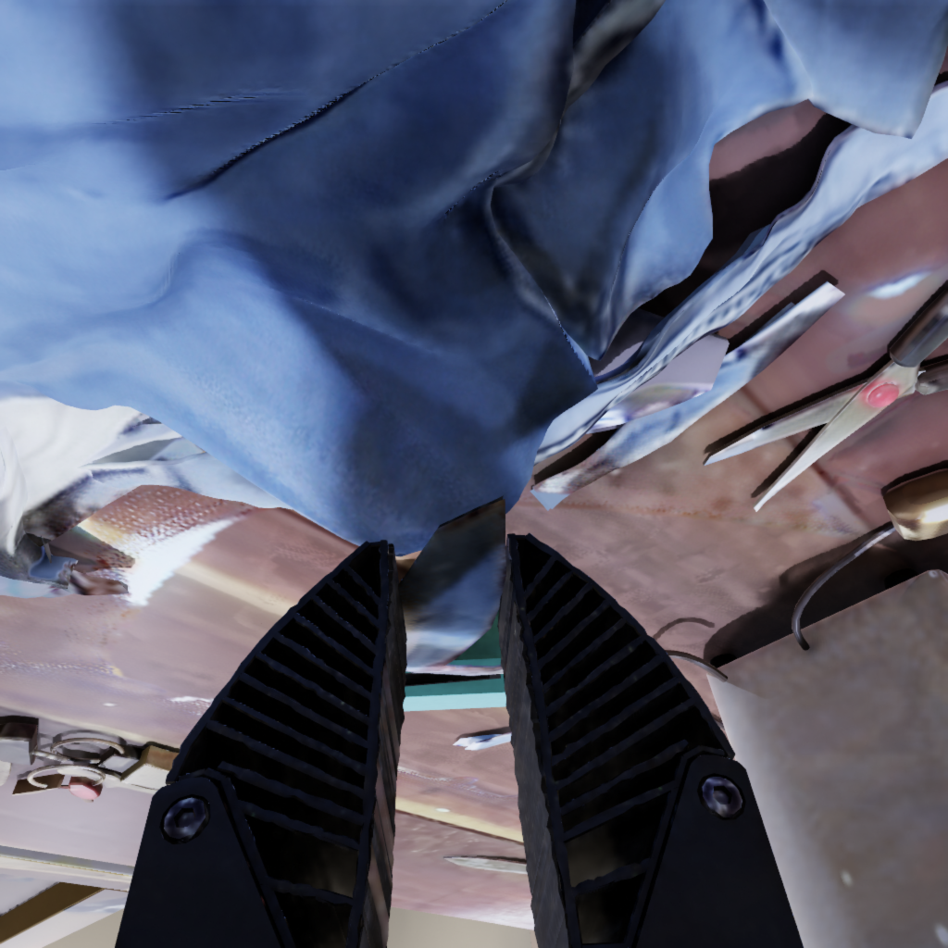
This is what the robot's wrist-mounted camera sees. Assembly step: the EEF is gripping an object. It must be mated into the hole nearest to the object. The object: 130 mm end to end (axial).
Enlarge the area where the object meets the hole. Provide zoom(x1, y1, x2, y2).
zoom(320, 440, 680, 800)
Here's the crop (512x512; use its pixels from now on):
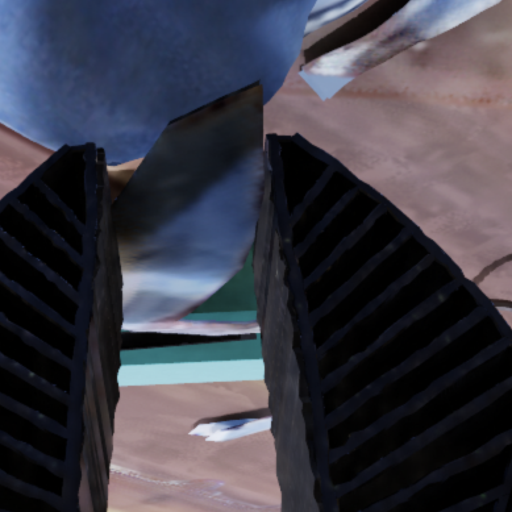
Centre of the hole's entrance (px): [159, 337]
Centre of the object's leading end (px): [226, 331]
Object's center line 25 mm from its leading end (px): [227, 309]
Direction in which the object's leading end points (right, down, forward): [0.01, 0.44, 0.90]
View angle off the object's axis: 10°
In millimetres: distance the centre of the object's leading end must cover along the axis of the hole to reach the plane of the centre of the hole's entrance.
Can't tell exactly from nearly end-on: about 31 to 58 mm. A look from the side would help.
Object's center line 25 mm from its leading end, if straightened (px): [224, 306]
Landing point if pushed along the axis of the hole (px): [229, 362]
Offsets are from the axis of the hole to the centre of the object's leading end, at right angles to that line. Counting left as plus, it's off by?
-18 mm
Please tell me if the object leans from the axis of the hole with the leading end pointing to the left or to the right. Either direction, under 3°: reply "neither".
neither
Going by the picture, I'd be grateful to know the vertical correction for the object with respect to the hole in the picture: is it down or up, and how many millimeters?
Up, 6 mm
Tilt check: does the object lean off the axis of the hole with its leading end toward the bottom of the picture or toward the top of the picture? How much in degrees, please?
1° up
